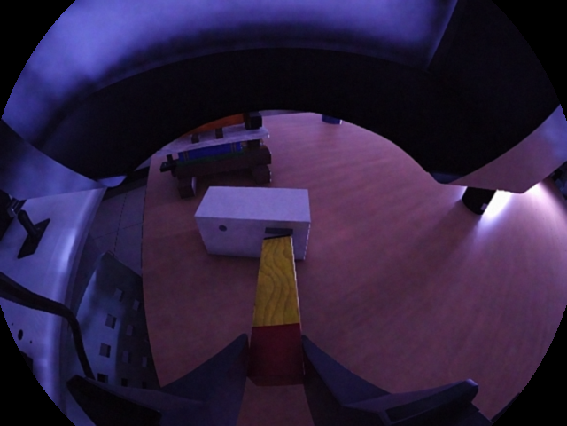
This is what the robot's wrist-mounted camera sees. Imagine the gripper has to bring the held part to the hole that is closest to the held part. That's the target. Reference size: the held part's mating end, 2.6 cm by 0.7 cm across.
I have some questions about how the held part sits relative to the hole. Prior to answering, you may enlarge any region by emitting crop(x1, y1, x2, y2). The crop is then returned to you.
crop(200, 170, 350, 320)
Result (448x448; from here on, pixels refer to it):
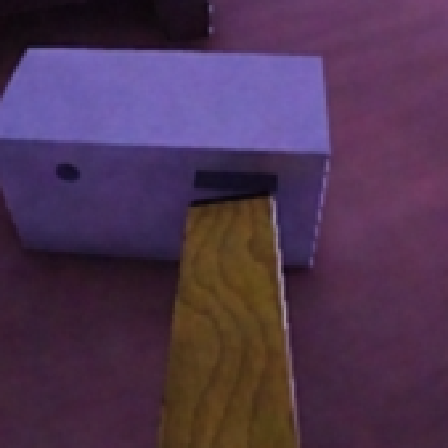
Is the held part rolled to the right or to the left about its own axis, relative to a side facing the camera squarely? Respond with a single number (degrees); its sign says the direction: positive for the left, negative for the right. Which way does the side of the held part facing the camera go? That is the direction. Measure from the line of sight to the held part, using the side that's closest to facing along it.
9.4
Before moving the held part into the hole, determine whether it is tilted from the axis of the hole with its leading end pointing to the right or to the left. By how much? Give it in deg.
2.5 degrees left
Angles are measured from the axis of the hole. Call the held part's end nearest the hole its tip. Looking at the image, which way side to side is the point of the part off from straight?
Left
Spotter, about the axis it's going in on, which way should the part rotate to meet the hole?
Clockwise
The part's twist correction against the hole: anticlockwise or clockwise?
The twist correction is clockwise.
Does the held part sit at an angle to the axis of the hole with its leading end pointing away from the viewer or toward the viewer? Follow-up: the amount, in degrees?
15.8 degrees away
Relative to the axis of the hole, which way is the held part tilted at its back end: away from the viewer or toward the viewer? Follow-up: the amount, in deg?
15.8 degrees toward
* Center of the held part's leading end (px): [230, 196]
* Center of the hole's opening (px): [234, 181]
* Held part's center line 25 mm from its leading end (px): [230, 245]
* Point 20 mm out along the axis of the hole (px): [231, 230]
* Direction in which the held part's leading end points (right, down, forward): [-0.03, -0.44, 0.90]
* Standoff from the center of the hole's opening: 6.9 mm
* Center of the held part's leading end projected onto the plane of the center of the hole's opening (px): [232, 180]
